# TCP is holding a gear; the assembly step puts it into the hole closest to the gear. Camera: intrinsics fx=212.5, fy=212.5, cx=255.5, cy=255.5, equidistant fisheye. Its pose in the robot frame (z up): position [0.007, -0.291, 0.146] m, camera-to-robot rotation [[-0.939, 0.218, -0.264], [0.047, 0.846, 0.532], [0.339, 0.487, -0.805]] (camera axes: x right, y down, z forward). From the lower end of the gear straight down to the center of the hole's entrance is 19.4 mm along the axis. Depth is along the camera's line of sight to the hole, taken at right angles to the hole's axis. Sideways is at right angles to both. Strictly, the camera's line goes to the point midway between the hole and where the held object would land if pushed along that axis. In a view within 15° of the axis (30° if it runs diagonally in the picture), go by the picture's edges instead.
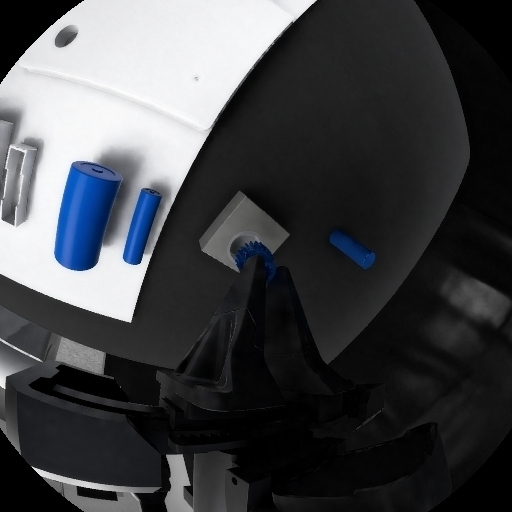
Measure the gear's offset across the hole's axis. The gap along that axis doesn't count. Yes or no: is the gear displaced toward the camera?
Yes
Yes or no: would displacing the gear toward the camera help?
No
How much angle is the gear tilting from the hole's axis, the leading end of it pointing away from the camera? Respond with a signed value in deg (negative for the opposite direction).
0
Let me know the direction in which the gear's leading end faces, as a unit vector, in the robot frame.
[0.03, 0.02, -1.00]
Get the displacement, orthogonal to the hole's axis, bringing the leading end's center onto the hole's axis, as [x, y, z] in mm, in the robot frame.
[-1.9, 4.9, 0.0]
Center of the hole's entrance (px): (245, 248)
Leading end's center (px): (251, 256)
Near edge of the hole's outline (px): (237, 236)
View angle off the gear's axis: 36 degrees
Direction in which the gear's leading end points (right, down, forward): [-0.37, -0.46, 0.81]
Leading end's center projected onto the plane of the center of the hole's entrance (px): (242, 243)
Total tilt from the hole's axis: 2 degrees
